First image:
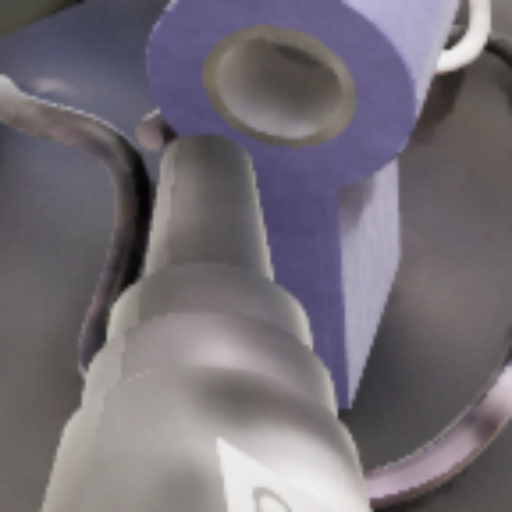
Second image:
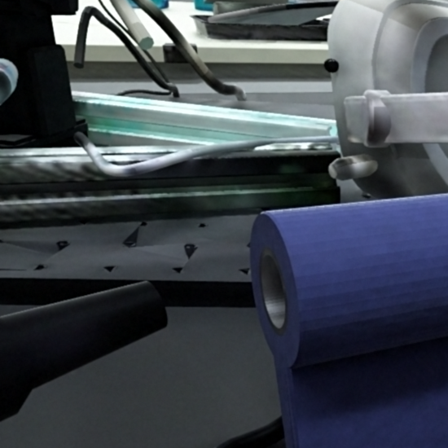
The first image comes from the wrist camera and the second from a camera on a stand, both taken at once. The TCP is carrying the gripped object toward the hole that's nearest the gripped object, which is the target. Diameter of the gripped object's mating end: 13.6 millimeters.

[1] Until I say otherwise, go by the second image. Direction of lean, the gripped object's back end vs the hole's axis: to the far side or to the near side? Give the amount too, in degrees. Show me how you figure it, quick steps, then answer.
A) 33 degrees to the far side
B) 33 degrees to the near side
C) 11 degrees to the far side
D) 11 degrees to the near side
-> If it were straight, the gripped object would be seen about 84° from end-on
It's seen about 73° from end-on
Its back end leans 84 - 73 = 11° to the near side, so its leading end points to the far side
Final answer: D

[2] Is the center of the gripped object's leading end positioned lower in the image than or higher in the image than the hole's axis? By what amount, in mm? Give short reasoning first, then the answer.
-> Leading end at [155, 304], hole at [272, 291]
Gap along the axis ≈ 23.2 mm
Pushed straight in, it lands at [268, 287]
Its miss has a component of 4.7 px toward the top of the picture
Scale that way ≈ 4.68 px/mm
Offset = 4.7 / 4.68 = 1.0 mm
Final answer: 1.0 mm higher

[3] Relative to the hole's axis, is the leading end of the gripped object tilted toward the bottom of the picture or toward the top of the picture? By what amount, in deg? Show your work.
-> Leading end at [155, 304]
20 mm back along its center line: [52, 342]
If it were straight, that would be at [43, 321]
The difference has a component of 22.0 px toward the bottom of the picture
At about 5.41 px/mm, that's 22.0 / 5.41 = 4.1 mm
Its back end leans asin(4.1 / 20) = 12° that way, so its leading end points toward the top of the picture
Final answer: 12 degrees up

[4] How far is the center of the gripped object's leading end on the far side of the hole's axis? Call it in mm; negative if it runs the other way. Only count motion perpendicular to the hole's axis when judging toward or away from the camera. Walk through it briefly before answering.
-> The second image: leading end at [155, 304], hole at [272, 291]
The first image: leading end at [207, 164], hole at [278, 88]
Let g be the gap along the axis, d the offset away from the second image's camera, and s the offset downward in the second image
s ≈ -1.0 mm
In the second image it looks 23.2 mm out along the axis: 0.96 g + 0.27 d = 23.2
In the first image it looks -3.0 mm across the axis (right is positive): -0.76 d + 0.65 s = -3.0
Solving: g = 23.3 mm, d = 3.1 mm
Final answer: +3.1
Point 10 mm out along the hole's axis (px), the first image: [261, 120]
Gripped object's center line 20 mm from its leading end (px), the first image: [208, 272]
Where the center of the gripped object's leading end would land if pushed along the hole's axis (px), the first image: [252, 84]
